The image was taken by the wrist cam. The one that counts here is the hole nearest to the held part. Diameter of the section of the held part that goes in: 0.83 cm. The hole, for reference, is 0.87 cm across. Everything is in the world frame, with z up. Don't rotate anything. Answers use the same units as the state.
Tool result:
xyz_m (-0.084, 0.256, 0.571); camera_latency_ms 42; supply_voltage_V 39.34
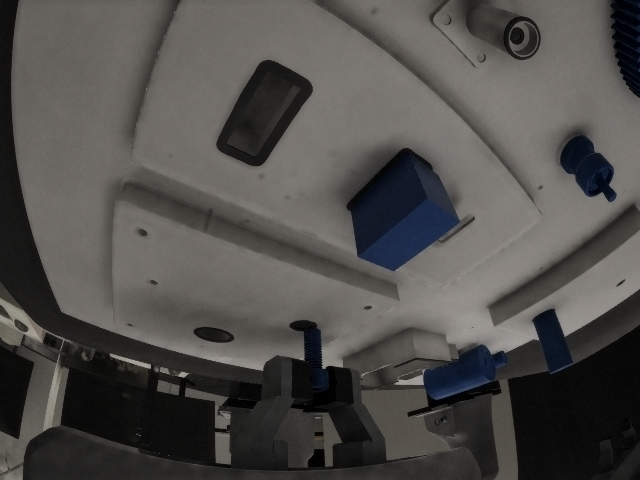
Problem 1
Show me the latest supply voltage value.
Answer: 39.34 V

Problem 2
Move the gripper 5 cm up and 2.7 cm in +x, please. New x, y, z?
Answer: (-0.057, 0.256, 0.621)

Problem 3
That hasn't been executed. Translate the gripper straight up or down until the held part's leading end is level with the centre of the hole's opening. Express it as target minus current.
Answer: (0.000, 0.000, -0.001)
